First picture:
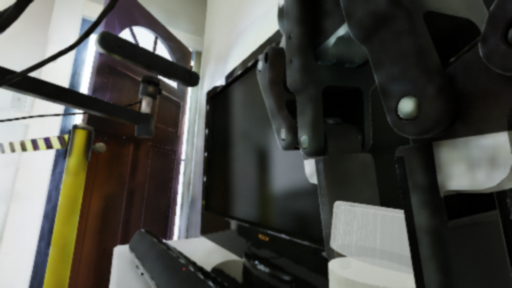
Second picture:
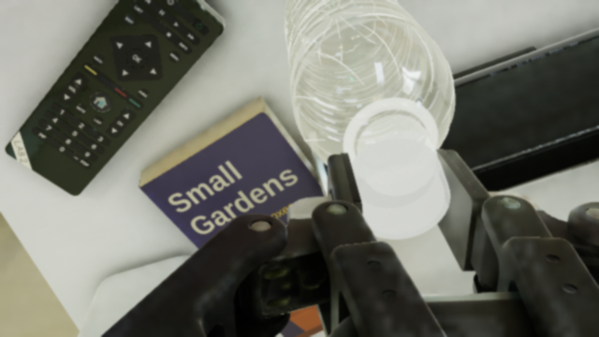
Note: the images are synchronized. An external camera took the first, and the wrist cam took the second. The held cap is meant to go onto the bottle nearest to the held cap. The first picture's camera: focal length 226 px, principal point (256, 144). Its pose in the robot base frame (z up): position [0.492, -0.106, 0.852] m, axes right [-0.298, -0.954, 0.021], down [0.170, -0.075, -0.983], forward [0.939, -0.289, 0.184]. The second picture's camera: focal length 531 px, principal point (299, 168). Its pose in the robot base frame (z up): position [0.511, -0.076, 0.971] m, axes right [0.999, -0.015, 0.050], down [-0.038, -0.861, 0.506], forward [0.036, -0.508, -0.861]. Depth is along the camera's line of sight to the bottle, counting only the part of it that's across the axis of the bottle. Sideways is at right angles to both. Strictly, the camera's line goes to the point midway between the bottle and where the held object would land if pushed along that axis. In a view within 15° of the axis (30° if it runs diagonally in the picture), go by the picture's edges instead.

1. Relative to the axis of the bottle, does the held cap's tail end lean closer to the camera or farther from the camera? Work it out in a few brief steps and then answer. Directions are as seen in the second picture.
Leading end at (393, 176)
10 mm back along its center line: (399, 197)
If it were straight, that would be at (400, 194)
The difference has a component of 2.6 px farther from the camera
At about 2.79 px/mm, that's 2.6 / 2.79 = 0.9 mm
Its tail end leans asin(0.9 / 10) = 5° that way, so its leading end points closer to the camera
Final answer: Farther

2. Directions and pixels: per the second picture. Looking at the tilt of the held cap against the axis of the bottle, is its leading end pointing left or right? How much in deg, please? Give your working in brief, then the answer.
Leading end at (393, 176)
10 mm back along its center line: (399, 197)
If it were straight, that would be at (400, 194)
The difference has a component of 2.5 px left
At about 3.46 px/mm, that's 2.5 / 3.46 = 0.7 mm
Its tail end leans asin(0.7 / 10) = 4° that way, so its leading end points right
Final answer: 4° right

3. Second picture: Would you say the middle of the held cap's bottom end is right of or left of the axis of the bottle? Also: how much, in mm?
3.2 mm left

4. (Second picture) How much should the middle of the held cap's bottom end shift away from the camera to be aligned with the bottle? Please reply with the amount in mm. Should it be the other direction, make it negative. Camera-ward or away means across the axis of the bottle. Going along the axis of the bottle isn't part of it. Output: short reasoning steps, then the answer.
The second picture: leading end at (393, 176), bottle at (399, 164)
The first picture: leading end at (384, 256), bottle at (372, 269)
Let g be the gap along the axis, d the offset away from the second picture's camera, and s the offset to the right in the second picture
s ≈ -3.2 mm
In the second picture it looks 2.9 mm out along the axis: 0.54 g + 0.84 d + 0.01 s = 2.9
In the first picture it looks 3.6 mm out along the axis: 0.96 g + 0.26 d + 0.11 s = 3.6
Solving: g = 3.8 mm, d = 1.0 mm
Final answer: -1.0
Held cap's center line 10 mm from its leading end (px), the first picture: (385, 220)
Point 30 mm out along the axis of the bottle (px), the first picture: (364, 164)
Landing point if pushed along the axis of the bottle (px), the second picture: (391, 170)
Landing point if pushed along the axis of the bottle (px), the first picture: (385, 271)
